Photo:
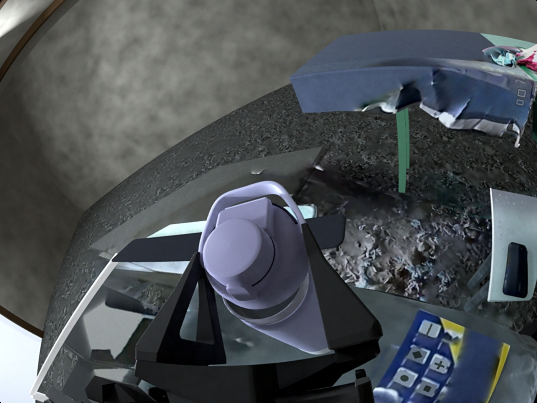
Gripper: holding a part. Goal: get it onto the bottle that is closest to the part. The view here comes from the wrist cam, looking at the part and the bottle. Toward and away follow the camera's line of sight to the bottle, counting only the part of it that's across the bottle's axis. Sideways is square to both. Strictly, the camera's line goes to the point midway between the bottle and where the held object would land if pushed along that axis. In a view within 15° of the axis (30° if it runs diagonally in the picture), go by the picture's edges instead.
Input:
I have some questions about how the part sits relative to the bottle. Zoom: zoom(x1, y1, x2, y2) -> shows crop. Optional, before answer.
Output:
zoom(160, 170, 370, 380)
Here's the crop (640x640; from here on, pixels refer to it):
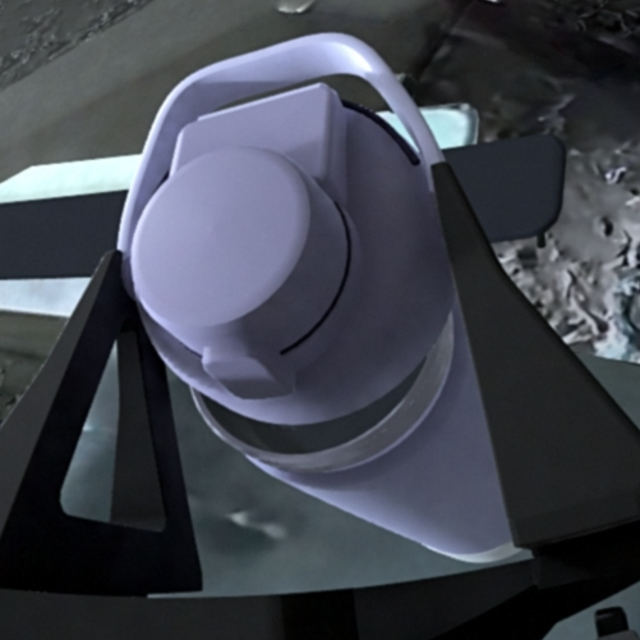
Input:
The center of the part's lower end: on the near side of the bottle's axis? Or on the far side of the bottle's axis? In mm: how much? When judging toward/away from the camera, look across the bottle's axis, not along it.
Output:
5.7 mm to the far side
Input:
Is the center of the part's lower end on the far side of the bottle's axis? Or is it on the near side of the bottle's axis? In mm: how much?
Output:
5.7 mm to the far side
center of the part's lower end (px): [308, 275]
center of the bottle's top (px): [305, 326]
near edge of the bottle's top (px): [393, 421]
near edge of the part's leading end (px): [410, 377]
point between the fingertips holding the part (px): [274, 224]
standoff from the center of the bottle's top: 6.0 mm
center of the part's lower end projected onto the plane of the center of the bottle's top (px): [319, 287]
